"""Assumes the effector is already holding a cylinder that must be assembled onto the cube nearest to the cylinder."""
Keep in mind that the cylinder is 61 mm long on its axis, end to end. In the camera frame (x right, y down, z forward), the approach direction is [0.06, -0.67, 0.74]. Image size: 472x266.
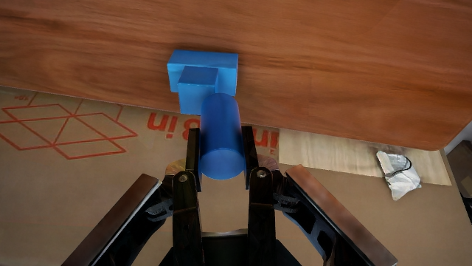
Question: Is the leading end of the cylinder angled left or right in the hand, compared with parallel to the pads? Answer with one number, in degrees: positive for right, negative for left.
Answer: -0.2
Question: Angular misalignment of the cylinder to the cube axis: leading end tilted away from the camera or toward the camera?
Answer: Away
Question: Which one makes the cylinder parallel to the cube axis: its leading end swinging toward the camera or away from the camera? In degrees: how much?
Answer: 2.7° toward
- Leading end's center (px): (219, 108)
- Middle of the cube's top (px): (196, 100)
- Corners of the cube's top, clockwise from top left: (176, 82), (214, 86), (214, 116), (180, 114)
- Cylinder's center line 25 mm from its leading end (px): (220, 128)
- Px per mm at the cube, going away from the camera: 1.0
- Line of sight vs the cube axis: 37.0°
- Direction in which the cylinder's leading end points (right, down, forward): [-0.07, -0.66, 0.75]
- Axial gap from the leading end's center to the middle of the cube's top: 4.0 mm
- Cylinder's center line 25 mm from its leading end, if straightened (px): (216, 128)
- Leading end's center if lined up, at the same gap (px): (195, 103)
